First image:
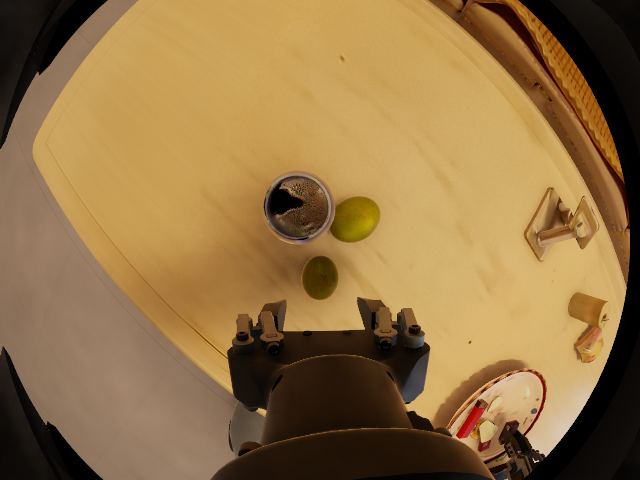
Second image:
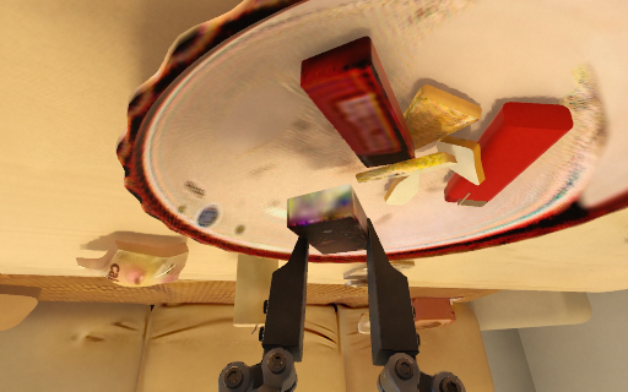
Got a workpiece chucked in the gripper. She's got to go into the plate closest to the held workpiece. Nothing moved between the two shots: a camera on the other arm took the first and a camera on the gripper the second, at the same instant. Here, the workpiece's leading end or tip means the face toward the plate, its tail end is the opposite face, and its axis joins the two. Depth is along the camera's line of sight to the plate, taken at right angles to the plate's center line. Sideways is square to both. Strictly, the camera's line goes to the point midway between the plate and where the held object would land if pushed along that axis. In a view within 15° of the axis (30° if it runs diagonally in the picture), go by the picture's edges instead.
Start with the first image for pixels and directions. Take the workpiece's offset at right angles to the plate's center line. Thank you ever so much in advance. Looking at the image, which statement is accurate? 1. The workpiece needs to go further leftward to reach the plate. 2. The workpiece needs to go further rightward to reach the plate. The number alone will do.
1
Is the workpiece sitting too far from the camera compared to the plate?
Yes
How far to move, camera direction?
30.8 mm toward the camera.
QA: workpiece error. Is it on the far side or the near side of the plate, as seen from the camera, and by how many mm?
Far side, 30.8 mm
